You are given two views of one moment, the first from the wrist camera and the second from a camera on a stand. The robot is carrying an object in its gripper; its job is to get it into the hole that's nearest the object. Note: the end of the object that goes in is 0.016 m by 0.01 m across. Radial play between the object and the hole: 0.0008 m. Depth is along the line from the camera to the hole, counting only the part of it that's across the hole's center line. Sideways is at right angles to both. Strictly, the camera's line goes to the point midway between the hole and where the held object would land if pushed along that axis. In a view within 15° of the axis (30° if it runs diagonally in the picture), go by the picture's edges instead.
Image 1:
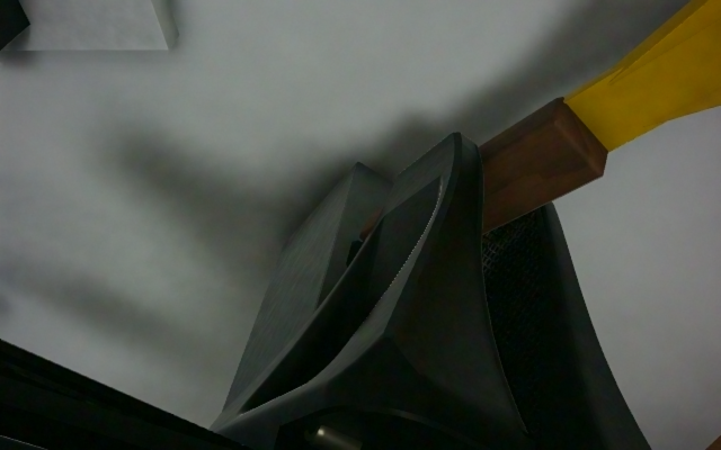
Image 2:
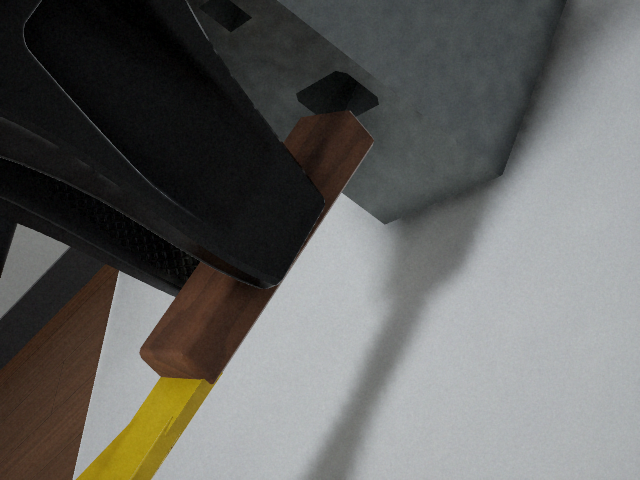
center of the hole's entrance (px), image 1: (376, 268)
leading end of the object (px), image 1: (383, 246)
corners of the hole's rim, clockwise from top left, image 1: (353, 237), (405, 267), (400, 300), (344, 269)
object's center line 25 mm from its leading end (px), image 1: (450, 209)
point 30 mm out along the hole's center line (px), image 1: (445, 208)
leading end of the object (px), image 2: (340, 126)
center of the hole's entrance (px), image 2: (337, 99)
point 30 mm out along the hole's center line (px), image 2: (284, 216)
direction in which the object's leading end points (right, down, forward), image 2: [0.50, -0.75, 0.43]
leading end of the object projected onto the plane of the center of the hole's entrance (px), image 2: (351, 100)
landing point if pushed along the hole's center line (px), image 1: (369, 258)

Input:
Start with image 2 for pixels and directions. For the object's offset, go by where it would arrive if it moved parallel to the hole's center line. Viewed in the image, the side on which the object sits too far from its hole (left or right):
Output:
Right

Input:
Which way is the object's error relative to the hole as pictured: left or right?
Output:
Right

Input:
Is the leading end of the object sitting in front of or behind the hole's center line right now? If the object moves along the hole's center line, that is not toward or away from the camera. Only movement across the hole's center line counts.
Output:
in front

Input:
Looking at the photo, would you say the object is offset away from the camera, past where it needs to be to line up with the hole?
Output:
No

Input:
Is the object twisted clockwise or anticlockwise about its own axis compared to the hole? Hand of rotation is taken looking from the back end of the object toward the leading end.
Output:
clockwise

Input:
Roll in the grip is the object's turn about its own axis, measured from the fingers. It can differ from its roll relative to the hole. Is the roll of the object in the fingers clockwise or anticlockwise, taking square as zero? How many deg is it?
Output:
clockwise, 12°

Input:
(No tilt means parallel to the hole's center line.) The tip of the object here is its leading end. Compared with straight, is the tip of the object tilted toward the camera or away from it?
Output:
The tip is tilted 4° toward the camera.

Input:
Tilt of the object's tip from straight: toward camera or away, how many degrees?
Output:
Toward, 4°

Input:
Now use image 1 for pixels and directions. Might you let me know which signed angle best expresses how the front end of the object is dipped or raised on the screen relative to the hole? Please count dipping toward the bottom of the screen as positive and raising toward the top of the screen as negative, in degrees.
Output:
-9°

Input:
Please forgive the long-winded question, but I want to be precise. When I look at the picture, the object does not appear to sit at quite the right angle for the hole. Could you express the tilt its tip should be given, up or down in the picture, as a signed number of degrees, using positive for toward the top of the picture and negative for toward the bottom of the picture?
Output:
-9°
